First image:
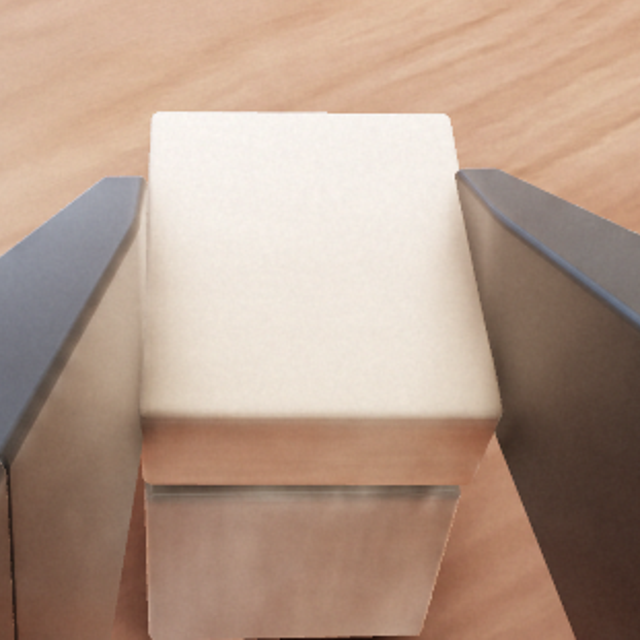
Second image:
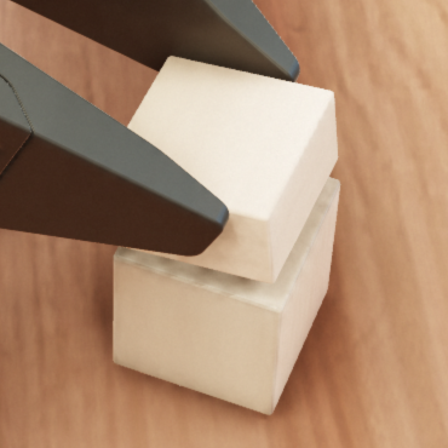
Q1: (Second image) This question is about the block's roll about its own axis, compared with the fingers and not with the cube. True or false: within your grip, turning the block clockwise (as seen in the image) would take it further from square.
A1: True
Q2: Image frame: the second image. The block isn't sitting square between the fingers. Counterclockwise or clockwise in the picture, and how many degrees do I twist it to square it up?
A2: Counterclockwise, 2°
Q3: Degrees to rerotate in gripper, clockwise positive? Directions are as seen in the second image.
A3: -2°
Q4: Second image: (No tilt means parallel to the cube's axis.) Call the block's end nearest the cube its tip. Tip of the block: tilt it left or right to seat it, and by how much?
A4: Left by 6°
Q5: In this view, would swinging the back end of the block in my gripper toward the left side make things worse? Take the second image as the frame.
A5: Yes
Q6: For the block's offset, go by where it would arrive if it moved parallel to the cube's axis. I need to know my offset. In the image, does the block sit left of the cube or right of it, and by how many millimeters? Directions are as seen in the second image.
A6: Left of it, 1 mm
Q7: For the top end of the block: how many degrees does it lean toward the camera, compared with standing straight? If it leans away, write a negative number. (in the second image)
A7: -4°
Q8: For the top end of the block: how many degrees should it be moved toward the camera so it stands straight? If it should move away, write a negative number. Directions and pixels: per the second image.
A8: +4°
